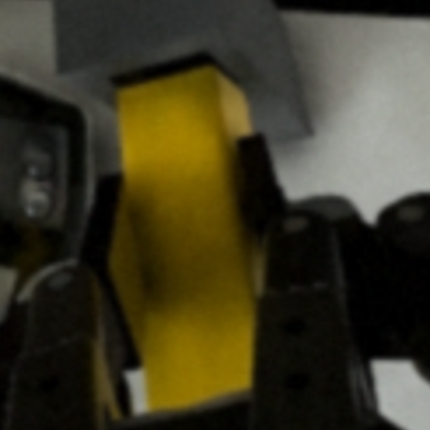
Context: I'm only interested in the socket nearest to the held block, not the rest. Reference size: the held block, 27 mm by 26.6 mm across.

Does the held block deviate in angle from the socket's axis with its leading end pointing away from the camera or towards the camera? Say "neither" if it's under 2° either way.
neither
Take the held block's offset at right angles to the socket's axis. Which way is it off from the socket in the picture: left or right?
Right
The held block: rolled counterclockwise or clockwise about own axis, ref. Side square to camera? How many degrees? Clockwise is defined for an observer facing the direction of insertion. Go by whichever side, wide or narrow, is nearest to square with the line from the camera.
18° counterclockwise
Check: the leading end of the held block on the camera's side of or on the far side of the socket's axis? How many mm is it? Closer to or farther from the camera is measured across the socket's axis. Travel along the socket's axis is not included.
Hard to tell from this view: probably between 7 mm to the camera's side and 5 mm to the far side. A closer look or another angle would help.
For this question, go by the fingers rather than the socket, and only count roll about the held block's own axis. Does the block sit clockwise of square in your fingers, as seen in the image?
No
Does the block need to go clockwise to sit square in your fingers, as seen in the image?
Yes
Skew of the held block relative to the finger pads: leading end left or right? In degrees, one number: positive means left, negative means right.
-4
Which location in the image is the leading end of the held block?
(182, 91)
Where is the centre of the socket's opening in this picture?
(174, 81)
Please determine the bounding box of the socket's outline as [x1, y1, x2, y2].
[105, 50, 239, 107]
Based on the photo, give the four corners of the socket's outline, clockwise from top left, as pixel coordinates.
(105, 78), (206, 50), (239, 83), (148, 107)
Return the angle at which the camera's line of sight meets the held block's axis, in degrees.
70
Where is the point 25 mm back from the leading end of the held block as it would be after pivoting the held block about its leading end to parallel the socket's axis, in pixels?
(197, 190)
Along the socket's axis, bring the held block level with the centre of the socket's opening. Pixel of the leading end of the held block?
(181, 82)
